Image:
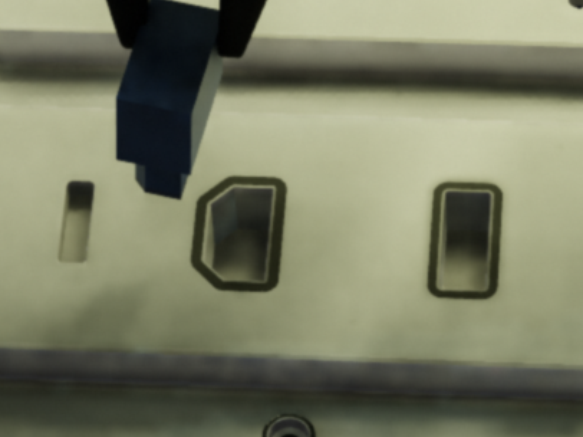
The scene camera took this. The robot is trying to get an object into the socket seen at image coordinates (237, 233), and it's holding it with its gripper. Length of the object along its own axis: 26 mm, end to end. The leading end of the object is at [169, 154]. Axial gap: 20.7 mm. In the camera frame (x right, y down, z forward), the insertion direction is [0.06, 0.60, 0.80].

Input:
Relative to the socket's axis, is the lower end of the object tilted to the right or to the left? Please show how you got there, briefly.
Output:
Lower end at [169, 154]
20 mm back along its center line: [170, 78]
If it were straight, that would be at [161, 77]
The difference has a component of 9.0 px to the right
At about 6.37 px/mm, that's 9.0 / 6.37 = 1.4 mm
Its top leans asin(1.4 / 20) = 4° that way, so its lower end points to the left
Answer: Left

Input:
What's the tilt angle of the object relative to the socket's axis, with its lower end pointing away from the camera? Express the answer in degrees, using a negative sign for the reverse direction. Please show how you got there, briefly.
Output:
Lower end at [169, 154]
20 mm back along its center line: [170, 78]
If it were straight, that would be at [161, 77]
The difference has a component of 1.3 px nearer to the camera
At about 5.02 px/mm, that's 1.3 / 5.02 = 0.3 mm
Its top leans asin(0.3 / 20) = 1° that way, so its lower end points further from the camera
Answer: 1

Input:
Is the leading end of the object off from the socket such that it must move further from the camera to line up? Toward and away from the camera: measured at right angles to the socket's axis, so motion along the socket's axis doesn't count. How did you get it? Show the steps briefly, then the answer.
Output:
Lower end at [169, 154], socket at [237, 233]
Gap along the axis ≈ 20.7 mm
Pushed straight in, it lands at [177, 229]
Its miss has a component of 9.0 px further from the camera
Scale that way ≈ 4.93 px/mm
Offset = 9.0 / 4.93 = 1.8 mm
Answer: No

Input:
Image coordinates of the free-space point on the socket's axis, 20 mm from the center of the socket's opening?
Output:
[231, 160]

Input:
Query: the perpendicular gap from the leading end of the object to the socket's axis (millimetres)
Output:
10.0 mm
